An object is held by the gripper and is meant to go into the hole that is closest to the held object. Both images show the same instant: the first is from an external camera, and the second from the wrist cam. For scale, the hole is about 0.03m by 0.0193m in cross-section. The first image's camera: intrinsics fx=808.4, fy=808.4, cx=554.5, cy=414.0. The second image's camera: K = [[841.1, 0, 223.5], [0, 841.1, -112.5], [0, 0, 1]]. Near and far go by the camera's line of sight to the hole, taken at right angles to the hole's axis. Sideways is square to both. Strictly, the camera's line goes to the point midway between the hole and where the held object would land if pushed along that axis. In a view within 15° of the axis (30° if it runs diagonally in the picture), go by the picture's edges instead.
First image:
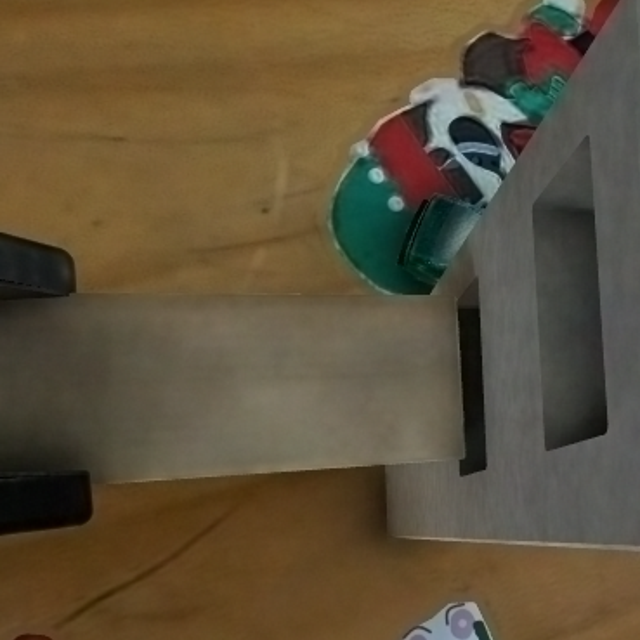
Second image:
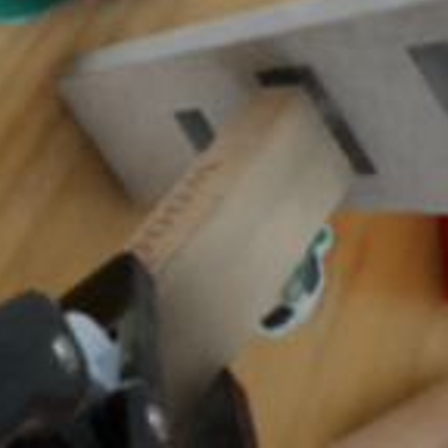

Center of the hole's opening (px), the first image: (468, 381)
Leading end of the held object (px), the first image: (450, 380)
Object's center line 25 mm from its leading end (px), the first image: (288, 385)
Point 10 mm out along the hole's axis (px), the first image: (406, 380)
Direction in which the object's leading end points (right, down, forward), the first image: [0.93, -0.05, 0.36]
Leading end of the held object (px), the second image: (307, 129)
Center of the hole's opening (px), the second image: (314, 121)
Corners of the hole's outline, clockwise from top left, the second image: (253, 72), (308, 63), (379, 174), (320, 175)
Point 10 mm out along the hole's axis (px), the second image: (289, 151)
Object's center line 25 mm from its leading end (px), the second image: (245, 212)
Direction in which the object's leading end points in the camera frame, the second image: [0.57, -0.50, 0.65]
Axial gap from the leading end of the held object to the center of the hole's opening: 3 mm
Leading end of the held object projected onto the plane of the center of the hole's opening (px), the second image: (314, 121)
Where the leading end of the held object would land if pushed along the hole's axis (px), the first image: (468, 380)
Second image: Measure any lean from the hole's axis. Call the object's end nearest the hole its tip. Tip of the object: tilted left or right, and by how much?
Left by 2.9°
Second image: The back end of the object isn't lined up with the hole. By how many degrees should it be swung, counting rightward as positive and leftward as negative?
-2.9°
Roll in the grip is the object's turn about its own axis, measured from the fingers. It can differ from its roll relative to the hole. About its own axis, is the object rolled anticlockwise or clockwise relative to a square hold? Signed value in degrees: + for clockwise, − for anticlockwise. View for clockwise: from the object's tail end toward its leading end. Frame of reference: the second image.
4.2
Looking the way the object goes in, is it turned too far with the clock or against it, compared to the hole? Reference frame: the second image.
With it
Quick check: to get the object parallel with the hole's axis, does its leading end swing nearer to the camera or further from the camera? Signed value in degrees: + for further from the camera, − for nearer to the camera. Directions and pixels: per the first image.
-2.3
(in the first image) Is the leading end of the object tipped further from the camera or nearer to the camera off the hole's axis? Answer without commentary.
Further
